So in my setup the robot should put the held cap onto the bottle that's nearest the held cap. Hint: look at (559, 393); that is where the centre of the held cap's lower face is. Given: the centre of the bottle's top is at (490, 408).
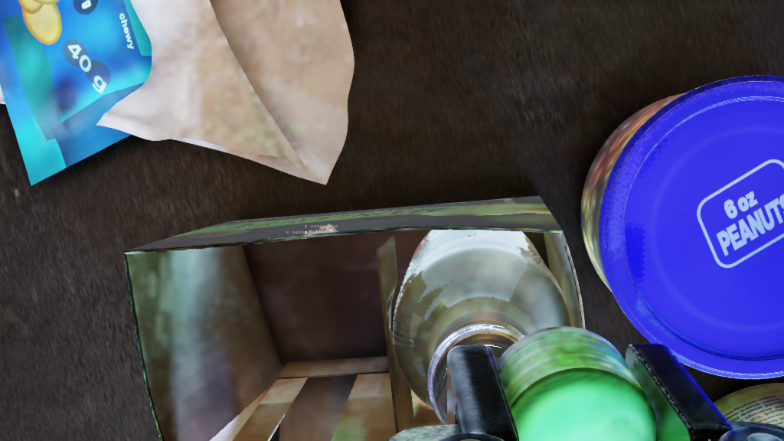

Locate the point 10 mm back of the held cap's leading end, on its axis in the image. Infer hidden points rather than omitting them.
(569, 419)
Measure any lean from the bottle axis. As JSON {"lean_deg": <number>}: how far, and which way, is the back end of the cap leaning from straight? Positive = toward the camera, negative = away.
{"lean_deg": -10}
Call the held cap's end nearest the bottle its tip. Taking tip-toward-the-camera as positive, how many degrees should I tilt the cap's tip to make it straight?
-10 degrees
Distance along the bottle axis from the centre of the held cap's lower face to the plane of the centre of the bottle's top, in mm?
14.1 mm
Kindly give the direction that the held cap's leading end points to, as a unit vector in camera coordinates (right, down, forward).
[-0.01, -0.26, 0.97]
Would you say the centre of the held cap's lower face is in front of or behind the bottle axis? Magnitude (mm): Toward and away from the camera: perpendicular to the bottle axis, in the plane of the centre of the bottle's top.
4.2 mm in front
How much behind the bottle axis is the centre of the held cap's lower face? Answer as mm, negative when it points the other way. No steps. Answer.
-4.2
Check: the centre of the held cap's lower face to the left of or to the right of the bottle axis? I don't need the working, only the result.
right
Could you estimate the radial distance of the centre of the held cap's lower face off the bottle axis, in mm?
13.6
